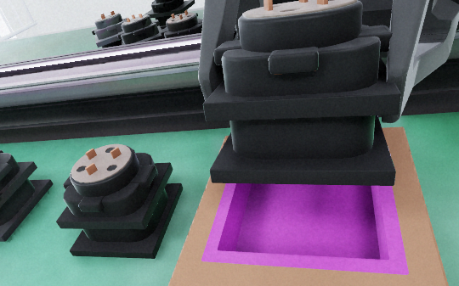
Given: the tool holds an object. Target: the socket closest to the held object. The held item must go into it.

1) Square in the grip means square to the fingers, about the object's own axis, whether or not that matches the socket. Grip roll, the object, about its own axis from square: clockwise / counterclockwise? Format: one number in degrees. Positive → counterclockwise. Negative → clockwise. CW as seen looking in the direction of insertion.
+6.4

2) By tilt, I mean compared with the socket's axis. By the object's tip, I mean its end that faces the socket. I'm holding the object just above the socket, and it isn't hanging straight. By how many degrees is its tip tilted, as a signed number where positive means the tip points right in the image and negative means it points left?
-2.9°

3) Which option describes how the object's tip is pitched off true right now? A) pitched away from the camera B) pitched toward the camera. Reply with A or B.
B

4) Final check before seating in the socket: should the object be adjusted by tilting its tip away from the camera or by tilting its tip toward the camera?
It should be adjusted by tilting its tip 10.0° away from the camera.

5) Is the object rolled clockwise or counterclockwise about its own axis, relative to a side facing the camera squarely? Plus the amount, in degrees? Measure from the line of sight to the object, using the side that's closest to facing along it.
Clockwise, 4.1°

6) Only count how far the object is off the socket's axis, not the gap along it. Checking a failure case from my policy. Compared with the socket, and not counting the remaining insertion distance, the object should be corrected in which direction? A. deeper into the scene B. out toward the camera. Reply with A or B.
B

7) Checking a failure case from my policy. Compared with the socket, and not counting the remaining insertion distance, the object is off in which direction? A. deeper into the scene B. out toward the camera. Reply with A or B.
A

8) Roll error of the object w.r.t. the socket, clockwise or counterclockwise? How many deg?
Counterclockwise, 0.3°
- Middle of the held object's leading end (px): (302, 144)
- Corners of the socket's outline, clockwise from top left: (245, 150), (372, 146), (389, 260), (216, 250)
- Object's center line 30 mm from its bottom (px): (298, 31)
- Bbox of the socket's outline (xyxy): [216, 146, 389, 260]
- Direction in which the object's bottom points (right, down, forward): [0.14, 0.87, 0.47]
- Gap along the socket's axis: 17.4 mm
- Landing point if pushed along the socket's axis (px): (306, 190)
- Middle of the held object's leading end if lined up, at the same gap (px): (297, 147)
